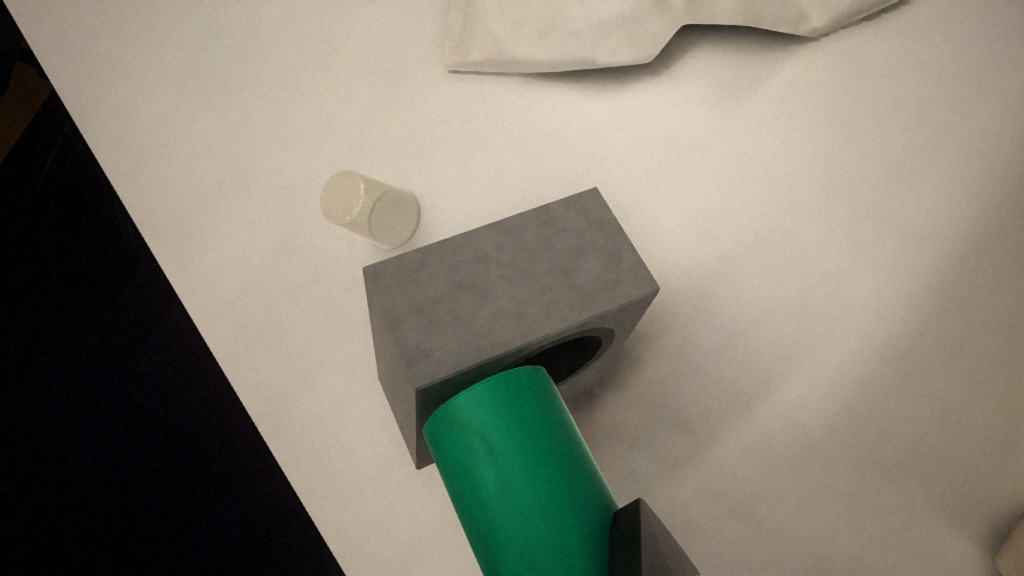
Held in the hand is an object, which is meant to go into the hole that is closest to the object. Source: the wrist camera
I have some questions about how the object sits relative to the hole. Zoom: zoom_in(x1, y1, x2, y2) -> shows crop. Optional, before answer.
zoom_in(200, 96, 680, 576)
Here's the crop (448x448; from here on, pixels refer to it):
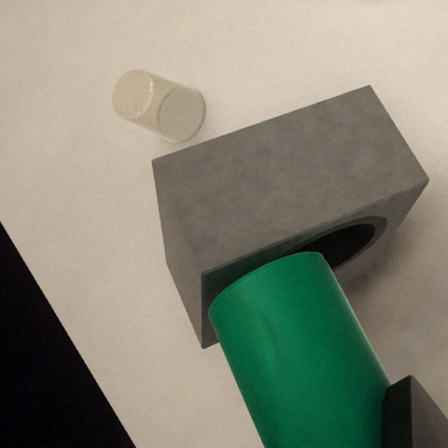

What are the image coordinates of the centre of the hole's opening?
[317, 259]

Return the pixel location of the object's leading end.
[266, 284]

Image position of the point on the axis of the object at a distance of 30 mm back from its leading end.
[323, 403]

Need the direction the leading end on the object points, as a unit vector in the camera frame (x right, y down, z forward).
[-0.44, -0.81, 0.39]

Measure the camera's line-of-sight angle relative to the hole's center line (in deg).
75.5°

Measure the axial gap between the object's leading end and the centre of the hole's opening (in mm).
5.5 mm

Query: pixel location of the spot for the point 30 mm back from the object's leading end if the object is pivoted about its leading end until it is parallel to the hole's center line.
[323, 403]

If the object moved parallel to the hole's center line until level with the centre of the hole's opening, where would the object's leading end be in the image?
[256, 264]

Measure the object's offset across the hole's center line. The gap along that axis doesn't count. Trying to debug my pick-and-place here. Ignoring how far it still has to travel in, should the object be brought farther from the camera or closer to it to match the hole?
Farther

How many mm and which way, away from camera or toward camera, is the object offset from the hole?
22.8 mm toward the camera.
